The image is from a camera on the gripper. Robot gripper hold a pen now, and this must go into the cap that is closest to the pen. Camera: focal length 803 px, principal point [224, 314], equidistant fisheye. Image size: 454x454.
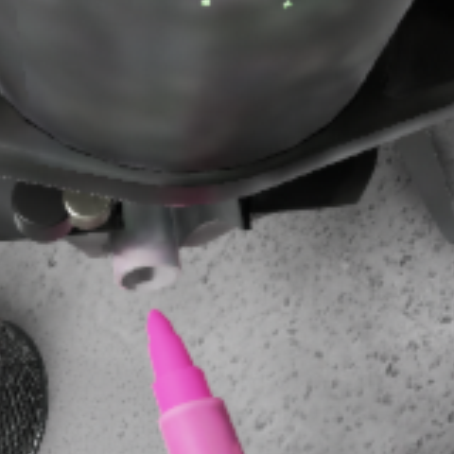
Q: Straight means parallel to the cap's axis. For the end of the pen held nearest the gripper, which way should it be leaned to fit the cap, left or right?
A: left
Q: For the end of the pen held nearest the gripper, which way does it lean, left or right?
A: right
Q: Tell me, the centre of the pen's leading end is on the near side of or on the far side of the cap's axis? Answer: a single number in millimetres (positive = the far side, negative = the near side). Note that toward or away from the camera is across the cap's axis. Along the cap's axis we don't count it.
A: 4
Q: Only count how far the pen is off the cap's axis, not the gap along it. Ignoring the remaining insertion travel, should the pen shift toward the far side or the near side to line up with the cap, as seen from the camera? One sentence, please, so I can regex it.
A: It should shift toward the near side.
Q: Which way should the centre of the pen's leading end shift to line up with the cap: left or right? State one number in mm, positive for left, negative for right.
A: 0
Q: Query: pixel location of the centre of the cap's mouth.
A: [148, 279]
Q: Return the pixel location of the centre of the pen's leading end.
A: [152, 310]
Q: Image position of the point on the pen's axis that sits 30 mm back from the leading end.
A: [197, 433]
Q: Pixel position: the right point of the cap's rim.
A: [176, 275]
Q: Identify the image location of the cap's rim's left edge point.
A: [119, 282]
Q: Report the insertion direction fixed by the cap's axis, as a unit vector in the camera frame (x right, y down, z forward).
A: [-0.16, -0.92, 0.37]
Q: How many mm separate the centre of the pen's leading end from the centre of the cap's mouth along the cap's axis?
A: 6 mm
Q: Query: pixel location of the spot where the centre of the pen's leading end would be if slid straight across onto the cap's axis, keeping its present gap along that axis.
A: [151, 303]
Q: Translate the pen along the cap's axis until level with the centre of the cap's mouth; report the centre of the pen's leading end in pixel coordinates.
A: [149, 286]
